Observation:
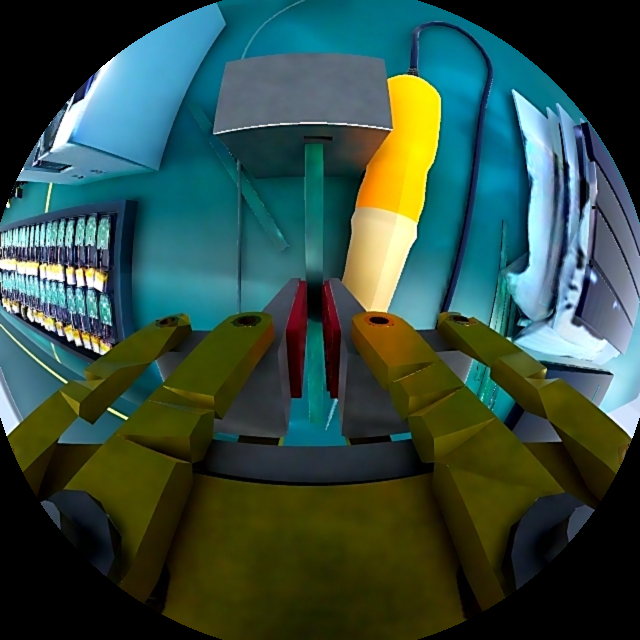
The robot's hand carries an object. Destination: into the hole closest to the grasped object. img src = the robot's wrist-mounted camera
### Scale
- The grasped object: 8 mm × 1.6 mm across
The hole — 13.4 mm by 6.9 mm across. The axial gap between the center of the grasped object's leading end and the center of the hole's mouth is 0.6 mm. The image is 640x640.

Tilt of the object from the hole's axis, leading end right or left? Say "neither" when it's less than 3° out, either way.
neither

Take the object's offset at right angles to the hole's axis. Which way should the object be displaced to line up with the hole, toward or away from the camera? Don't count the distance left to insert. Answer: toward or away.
toward

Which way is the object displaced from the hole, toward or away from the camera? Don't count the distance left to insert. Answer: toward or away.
away

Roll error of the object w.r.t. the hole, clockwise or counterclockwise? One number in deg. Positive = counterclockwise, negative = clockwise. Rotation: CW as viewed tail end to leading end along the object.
1

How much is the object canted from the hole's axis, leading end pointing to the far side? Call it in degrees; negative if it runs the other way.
-3

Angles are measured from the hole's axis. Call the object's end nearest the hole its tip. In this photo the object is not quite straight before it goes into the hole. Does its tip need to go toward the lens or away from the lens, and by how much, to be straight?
Away from the lens, 3°

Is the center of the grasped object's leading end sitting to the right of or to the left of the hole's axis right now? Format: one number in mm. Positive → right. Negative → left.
-1.8

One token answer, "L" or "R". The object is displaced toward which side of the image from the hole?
L

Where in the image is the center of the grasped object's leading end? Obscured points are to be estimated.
(314, 143)

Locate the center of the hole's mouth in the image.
(318, 139)

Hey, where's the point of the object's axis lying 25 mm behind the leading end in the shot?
(314, 194)

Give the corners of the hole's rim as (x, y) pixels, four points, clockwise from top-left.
(302, 136), (334, 136), (333, 143), (303, 142)

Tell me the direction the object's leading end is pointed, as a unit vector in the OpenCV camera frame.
[0.00, -0.93, -0.36]

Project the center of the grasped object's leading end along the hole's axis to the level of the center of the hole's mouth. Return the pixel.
(314, 142)
